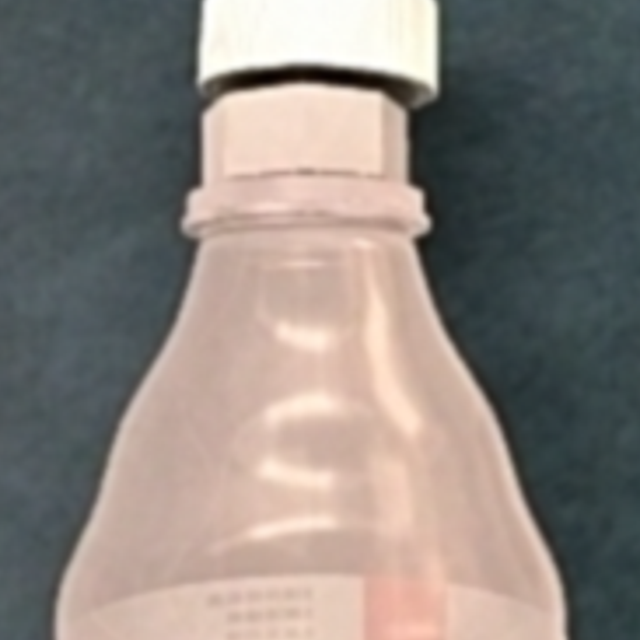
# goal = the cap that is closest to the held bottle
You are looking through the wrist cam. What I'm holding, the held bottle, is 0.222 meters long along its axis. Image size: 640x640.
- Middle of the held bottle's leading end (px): [304, 111]
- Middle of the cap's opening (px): [317, 91]
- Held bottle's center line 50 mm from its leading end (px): [306, 489]
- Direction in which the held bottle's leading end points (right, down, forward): [-0.01, -0.99, -0.17]
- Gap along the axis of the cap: 3.3 mm
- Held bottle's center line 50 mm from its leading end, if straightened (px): [294, 485]
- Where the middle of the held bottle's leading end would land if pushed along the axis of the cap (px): [305, 87]

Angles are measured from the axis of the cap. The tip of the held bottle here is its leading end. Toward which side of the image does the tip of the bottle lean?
Left

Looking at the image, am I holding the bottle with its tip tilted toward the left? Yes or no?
Yes

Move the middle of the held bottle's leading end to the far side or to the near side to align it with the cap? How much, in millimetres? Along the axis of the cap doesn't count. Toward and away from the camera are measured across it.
Can't tell exactly from this view: somewhere between 1.0 mm to the far side and 11.0 mm to the far side. A closer look or another angle would help.

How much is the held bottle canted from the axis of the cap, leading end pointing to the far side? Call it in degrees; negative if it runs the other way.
4

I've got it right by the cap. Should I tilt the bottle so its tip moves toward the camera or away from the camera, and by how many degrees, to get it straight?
Tip toward the camera, 4°
